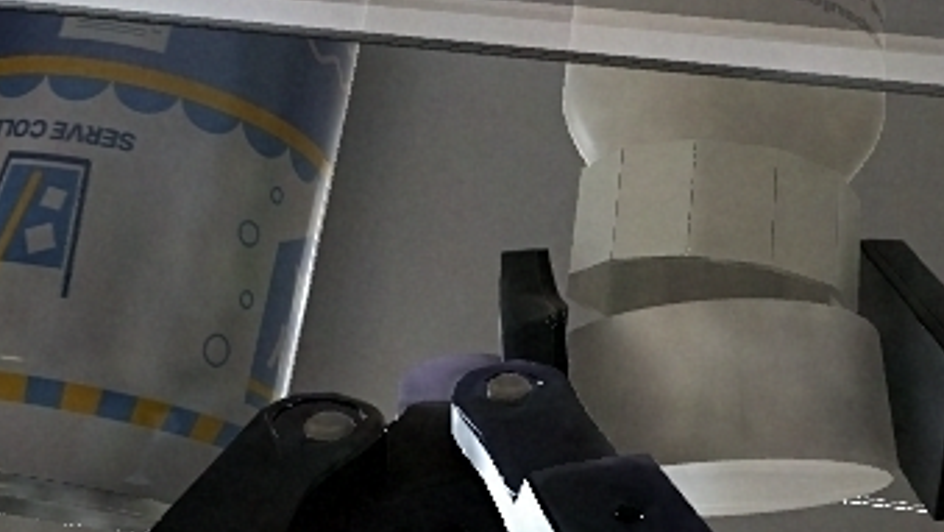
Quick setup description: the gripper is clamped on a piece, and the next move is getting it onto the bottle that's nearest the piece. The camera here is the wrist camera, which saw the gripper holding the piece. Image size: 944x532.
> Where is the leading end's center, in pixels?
[708, 350]
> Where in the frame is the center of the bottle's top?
[706, 304]
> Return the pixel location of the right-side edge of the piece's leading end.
[876, 339]
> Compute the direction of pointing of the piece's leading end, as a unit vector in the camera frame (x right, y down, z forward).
[-0.03, -0.90, 0.43]
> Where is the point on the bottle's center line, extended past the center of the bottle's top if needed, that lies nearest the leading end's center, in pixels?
[703, 339]
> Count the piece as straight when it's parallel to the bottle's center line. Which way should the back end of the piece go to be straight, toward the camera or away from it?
Away from the camera, by 2°.
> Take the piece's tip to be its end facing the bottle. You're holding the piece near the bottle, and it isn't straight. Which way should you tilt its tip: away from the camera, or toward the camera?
toward
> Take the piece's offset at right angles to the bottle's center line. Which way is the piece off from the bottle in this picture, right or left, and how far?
Right, 1 mm
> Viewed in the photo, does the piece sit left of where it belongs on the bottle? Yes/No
No
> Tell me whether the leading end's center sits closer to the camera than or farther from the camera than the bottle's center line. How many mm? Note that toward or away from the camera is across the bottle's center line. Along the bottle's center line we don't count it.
farther, 5 mm
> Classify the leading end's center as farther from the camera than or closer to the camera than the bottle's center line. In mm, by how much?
farther, 5 mm
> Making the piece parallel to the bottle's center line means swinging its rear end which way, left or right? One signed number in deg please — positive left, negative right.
+10
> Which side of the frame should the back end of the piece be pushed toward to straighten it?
Left
